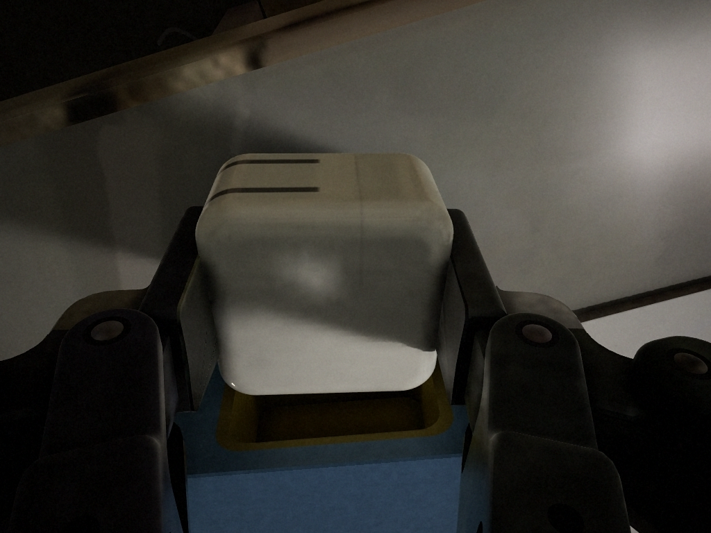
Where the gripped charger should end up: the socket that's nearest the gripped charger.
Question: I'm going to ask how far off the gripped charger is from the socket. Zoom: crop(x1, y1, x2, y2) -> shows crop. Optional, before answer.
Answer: crop(140, 143, 530, 533)
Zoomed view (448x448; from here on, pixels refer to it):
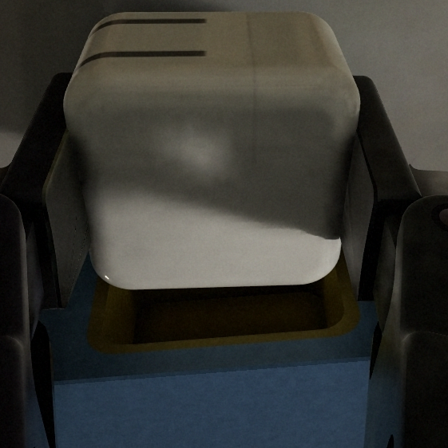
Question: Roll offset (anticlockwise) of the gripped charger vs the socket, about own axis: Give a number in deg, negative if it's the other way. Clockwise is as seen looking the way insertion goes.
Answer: 0
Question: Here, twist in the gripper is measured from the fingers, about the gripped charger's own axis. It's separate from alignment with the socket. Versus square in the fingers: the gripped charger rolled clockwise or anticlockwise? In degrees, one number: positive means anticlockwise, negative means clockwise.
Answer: 1
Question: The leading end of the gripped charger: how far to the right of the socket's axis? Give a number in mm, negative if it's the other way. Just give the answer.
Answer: -0.4
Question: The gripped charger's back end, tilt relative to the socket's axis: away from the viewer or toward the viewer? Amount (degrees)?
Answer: 3 degrees away
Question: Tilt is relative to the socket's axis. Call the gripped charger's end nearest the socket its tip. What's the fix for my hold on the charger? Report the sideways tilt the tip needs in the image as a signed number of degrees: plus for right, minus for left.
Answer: 4°
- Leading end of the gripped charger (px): [216, 243]
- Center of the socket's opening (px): [222, 274]
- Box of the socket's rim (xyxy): [98, 214, 348, 346]
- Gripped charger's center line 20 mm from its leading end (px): [215, 162]
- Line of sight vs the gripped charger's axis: 47 degrees
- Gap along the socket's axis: 9.1 mm
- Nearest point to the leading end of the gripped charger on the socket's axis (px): [218, 244]
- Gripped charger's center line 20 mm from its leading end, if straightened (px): [207, 166]
